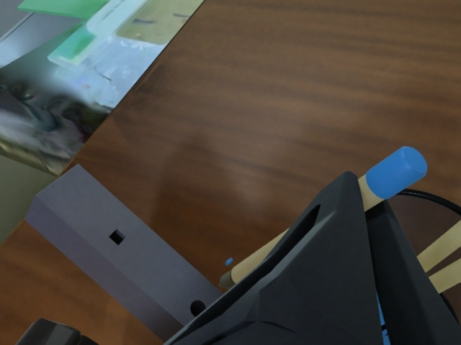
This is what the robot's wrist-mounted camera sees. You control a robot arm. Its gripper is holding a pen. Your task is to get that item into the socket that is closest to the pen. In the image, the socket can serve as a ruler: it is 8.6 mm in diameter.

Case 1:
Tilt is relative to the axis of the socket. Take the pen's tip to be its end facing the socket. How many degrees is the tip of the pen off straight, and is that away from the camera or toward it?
5.5°, away from the camera
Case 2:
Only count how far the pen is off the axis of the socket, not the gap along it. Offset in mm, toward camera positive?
-3.9 mm
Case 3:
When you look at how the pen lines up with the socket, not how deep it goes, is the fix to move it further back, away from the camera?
No
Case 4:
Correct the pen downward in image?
Yes
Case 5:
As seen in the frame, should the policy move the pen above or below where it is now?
Below
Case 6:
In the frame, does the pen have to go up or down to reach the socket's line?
It has to go down in the frame.
